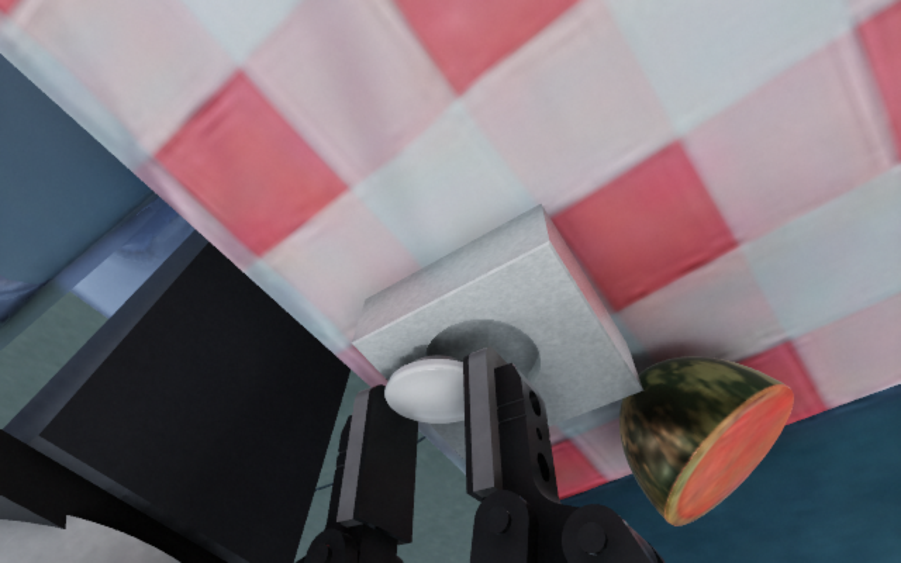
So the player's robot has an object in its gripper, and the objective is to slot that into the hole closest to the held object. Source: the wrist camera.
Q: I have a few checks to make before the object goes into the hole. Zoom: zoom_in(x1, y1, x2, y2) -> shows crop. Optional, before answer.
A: zoom_in(250, 150, 620, 520)
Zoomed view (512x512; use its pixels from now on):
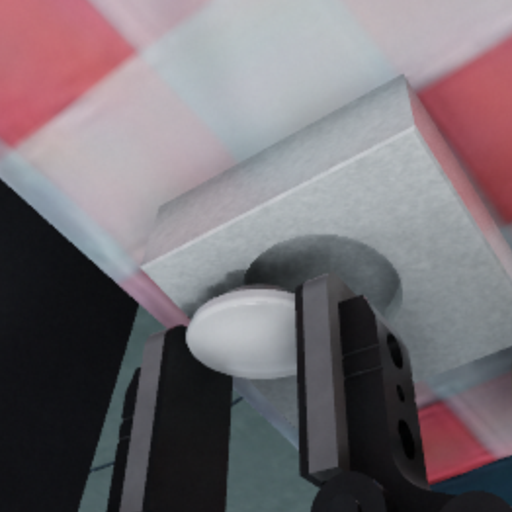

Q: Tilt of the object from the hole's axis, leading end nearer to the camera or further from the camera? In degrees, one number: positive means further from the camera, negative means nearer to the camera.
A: -14

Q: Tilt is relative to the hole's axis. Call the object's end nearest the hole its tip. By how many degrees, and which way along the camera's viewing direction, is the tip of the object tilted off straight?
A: 14° toward the camera

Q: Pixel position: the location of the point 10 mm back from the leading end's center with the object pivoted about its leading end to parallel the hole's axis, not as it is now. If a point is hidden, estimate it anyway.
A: (257, 346)

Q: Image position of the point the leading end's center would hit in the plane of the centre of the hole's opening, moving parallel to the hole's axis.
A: (261, 302)

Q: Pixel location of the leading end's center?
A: (261, 311)

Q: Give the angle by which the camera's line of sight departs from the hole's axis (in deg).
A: 43°

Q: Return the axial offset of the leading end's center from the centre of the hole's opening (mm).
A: 3 mm

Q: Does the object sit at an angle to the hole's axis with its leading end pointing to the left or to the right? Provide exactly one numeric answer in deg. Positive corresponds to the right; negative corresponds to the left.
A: -3

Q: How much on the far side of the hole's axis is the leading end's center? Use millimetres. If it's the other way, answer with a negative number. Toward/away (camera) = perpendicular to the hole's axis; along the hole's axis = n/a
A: 2

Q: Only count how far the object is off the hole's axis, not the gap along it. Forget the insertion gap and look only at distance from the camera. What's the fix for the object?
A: Move it toward the camera.

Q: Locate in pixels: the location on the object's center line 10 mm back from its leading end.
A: (260, 354)

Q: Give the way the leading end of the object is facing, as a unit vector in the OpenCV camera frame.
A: [0.00, -0.73, 0.68]
